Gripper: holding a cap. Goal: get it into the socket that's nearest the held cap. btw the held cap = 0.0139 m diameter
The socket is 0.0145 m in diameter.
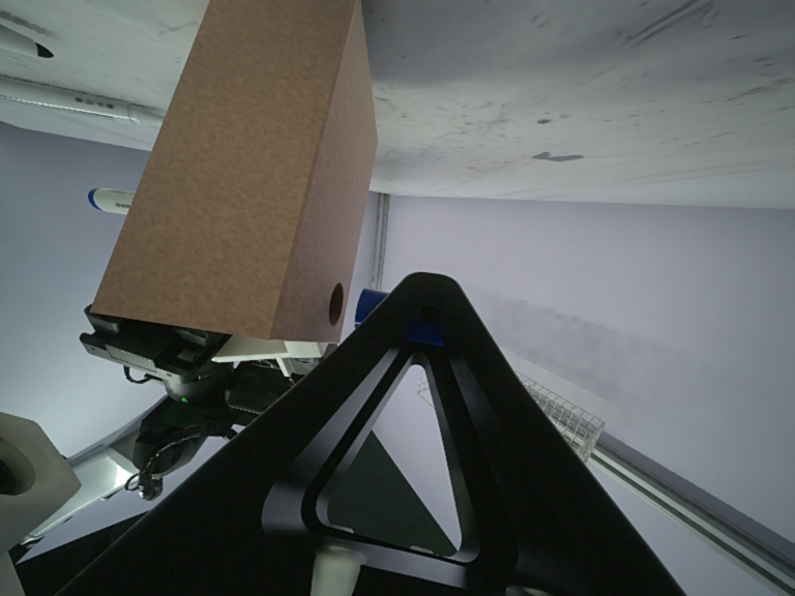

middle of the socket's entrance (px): (336, 304)
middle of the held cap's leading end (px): (360, 309)
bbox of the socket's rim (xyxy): [328, 282, 343, 326]
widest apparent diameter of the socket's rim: 44 px
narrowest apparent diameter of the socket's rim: 13 px
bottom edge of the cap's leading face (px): (356, 330)
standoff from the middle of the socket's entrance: 8.5 mm
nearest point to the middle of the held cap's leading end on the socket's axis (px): (361, 308)
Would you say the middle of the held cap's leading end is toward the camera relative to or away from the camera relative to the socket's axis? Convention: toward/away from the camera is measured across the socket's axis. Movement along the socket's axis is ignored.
toward
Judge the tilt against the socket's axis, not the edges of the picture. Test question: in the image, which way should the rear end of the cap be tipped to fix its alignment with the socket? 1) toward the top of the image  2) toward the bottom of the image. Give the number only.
1
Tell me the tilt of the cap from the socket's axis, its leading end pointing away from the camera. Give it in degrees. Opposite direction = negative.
0
